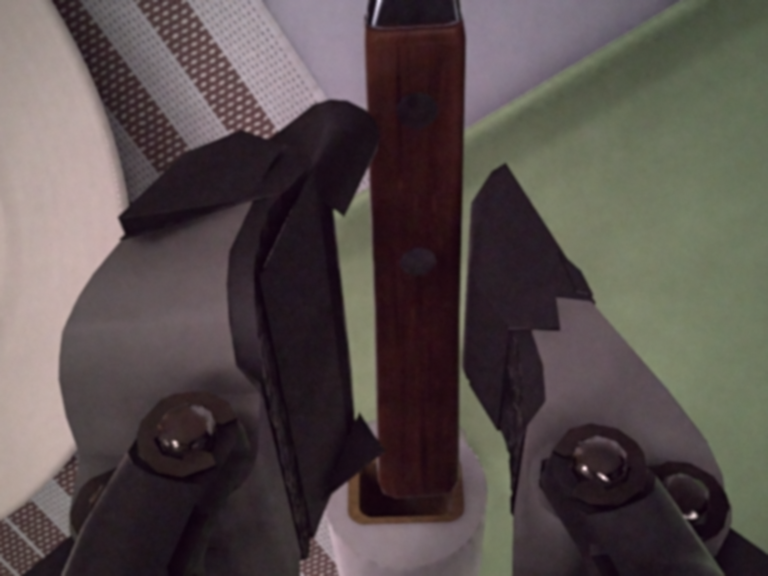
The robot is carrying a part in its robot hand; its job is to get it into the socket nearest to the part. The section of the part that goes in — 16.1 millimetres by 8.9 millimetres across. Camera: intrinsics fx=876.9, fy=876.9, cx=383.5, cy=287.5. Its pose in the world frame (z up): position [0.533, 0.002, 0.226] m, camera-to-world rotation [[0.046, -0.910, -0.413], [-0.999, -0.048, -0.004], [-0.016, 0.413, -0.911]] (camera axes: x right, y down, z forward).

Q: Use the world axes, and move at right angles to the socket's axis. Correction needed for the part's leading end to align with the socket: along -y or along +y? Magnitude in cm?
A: +y, 0.29 cm

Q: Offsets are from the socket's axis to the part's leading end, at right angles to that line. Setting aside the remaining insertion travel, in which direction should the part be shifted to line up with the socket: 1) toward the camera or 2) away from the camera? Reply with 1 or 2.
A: 2

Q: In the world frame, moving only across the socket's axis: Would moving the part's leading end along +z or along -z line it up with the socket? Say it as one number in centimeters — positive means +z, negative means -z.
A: -0.45

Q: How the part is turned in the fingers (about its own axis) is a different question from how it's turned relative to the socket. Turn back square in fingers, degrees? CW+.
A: +3.6°

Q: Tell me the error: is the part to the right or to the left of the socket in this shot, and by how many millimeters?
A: To the right, 2.7 millimeters

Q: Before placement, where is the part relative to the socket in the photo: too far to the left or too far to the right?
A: It's too far to the right.

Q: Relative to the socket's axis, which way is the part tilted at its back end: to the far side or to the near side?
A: Far side

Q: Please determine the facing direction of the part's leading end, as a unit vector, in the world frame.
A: [-0.95, -0.07, -0.30]

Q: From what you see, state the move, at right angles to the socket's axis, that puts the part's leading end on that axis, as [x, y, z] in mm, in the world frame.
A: [2.0, 2.9, -4.5]

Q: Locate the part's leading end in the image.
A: [417, 481]

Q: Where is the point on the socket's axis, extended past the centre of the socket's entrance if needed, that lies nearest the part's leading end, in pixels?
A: [403, 460]

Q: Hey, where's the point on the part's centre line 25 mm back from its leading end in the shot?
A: [417, 400]

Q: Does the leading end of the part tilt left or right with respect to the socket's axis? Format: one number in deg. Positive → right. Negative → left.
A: -0.6

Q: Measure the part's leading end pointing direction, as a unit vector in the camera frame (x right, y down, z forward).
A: [0.03, 0.74, 0.67]

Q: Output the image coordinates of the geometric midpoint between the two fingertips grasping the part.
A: [416, 213]

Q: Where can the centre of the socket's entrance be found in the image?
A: [405, 488]

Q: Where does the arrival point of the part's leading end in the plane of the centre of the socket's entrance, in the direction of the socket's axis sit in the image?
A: [418, 509]

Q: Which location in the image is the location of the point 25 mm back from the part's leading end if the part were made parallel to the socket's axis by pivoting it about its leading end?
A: [416, 416]

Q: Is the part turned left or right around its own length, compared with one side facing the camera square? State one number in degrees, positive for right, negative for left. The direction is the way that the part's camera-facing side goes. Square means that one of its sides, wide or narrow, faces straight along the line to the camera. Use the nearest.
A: 4.3
